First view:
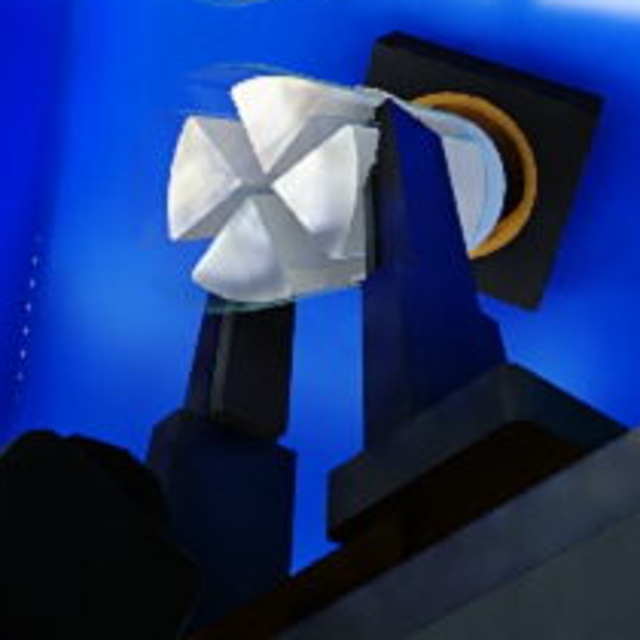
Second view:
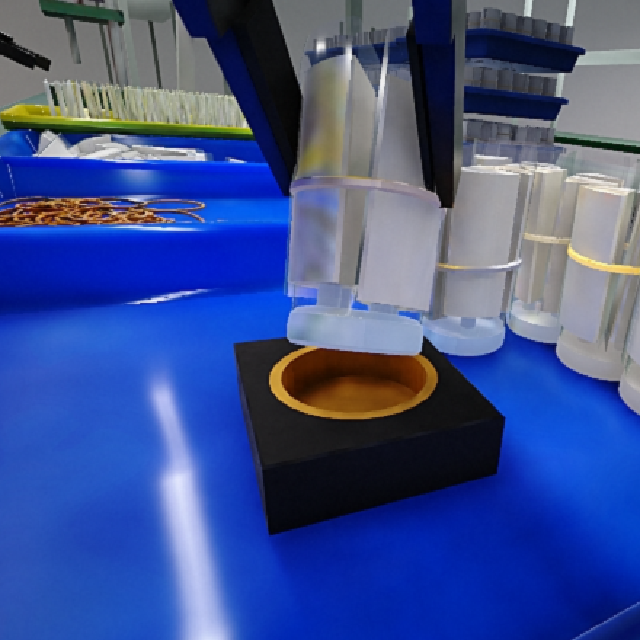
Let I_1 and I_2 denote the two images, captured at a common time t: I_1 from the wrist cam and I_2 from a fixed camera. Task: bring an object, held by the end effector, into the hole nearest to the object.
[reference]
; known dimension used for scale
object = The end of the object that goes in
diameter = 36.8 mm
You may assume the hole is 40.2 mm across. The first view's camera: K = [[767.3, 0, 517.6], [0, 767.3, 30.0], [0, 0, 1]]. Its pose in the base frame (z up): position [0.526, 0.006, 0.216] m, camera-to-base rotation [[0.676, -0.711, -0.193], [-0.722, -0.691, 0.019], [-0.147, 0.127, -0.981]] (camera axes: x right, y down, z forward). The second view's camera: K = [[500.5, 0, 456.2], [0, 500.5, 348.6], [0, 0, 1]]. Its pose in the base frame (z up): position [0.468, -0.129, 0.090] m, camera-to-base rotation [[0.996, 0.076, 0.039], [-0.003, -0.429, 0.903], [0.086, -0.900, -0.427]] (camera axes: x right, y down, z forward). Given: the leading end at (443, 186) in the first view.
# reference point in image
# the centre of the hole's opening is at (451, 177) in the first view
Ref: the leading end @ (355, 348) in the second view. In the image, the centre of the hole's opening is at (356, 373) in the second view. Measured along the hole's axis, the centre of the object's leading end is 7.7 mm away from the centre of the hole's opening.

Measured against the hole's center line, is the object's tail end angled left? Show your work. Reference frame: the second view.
Leading end at (355, 348)
50 mm back along its center line: (374, 167)
If it were straight, that would be at (355, 155)
The difference has a component of 20.6 px right
At about 4.02 px/mm, that's 20.6 / 4.02 = 5.1 mm
Its tail end leans asin(5.1 / 50) = 6° that way, so its leading end points left
Answer: No
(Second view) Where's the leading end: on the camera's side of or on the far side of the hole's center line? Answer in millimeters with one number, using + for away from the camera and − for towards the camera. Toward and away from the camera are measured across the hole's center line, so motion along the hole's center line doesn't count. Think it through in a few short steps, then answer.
The second view: leading end at (355, 348), hole at (356, 373)
The first view: leading end at (443, 186), hole at (451, 177)
Let g be the gap along the axis, d the offset away from the second view's camera, and s the offset to the right in the second view
s ≈ -0.2 mm
In the second view it looks 6.9 mm out along the axis: 0.88 g + 0.48 d = 6.9
In the first view it looks -0.3 mm across the axis (right is positive): -1.0 d - 0.05 s = -0.3
Solving: g = 7.7 mm, d = 0.3 mm
Answer: 0.3
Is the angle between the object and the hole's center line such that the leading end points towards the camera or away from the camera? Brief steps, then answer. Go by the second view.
If it were straight, the object would be seen about 64° from end-on
It's seen about 88° from end-on
Its tail end leans 88 - 64 = 24° away from the camera, so its leading end points towards the camera
Answer: Towards
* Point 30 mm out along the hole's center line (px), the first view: (421, 217)
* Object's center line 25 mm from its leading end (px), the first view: (389, 185)
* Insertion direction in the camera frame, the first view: [0.15, -0.13, 0.98]
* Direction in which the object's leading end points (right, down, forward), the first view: [0.41, 0.19, 0.89]
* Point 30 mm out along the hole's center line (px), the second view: (356, 270)
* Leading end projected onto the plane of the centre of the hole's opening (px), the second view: (355, 373)
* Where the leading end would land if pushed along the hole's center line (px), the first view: (450, 176)
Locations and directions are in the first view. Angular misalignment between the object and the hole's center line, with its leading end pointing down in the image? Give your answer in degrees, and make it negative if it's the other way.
18
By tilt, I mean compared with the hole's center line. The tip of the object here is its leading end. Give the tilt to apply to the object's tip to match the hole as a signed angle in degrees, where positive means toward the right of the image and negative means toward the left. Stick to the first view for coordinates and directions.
-16°
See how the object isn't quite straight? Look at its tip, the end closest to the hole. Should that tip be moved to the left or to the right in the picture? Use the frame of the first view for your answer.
Left
